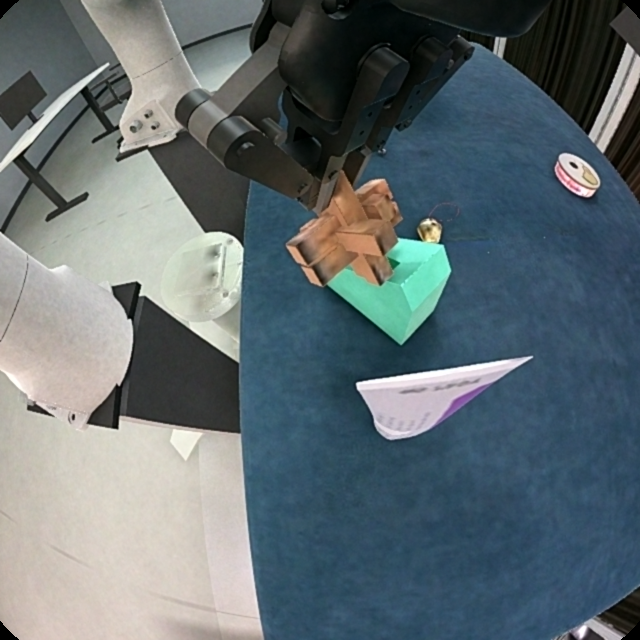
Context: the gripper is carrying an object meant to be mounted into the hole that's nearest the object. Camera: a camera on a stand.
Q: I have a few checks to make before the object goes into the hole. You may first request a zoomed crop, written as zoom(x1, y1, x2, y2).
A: zoom(280, 160, 440, 320)
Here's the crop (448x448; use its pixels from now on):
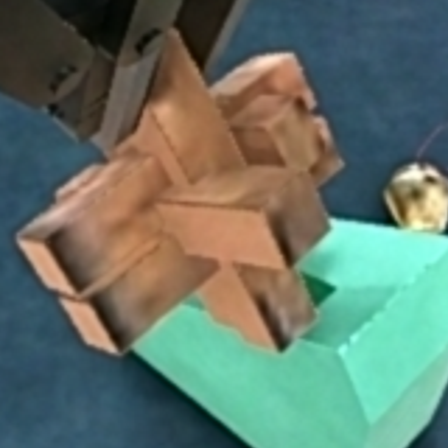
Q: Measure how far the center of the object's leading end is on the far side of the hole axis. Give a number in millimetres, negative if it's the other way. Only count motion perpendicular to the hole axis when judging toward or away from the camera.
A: -10
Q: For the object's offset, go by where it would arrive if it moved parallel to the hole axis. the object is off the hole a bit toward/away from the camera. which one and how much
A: toward, 10 mm
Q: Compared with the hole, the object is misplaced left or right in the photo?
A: Left
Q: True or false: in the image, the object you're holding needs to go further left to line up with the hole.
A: False
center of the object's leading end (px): (265, 321)
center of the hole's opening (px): (282, 291)
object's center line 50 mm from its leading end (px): (171, 138)
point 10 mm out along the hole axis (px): (267, 258)
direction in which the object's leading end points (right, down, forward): [0.47, 0.69, 0.55]
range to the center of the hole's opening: 20.9 cm
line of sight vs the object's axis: 59 degrees
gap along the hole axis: 0 mm
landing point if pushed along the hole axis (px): (265, 322)
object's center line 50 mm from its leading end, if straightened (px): (171, 137)
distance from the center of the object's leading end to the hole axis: 12 mm
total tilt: 1 degree
